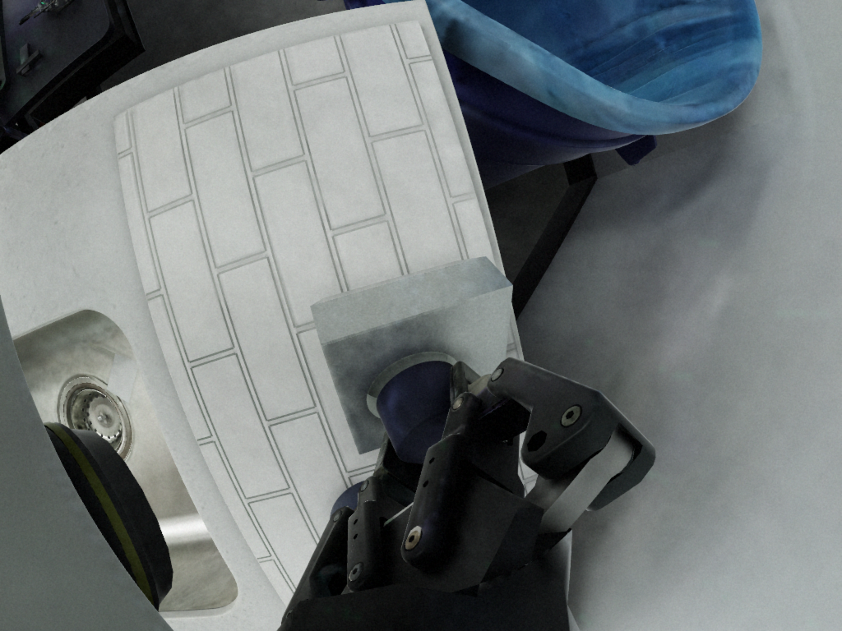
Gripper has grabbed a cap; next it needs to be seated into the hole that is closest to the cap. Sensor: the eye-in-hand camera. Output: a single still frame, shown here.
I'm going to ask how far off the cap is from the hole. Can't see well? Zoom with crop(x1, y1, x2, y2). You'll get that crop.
crop(320, 300, 520, 500)
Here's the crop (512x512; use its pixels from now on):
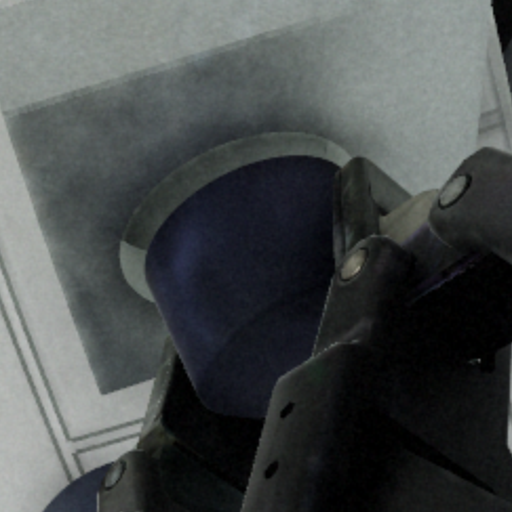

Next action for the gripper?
Tilt the cap's back end 3° to the near side, pivoting on its leading end. Then push it straight in.
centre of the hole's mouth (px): [243, 227]
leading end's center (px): [250, 234]
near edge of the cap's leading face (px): [220, 172]
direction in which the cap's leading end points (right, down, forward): [-0.40, -0.62, 0.67]
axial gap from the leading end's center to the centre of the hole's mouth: 1.3 mm
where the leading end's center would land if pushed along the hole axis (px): [248, 229]
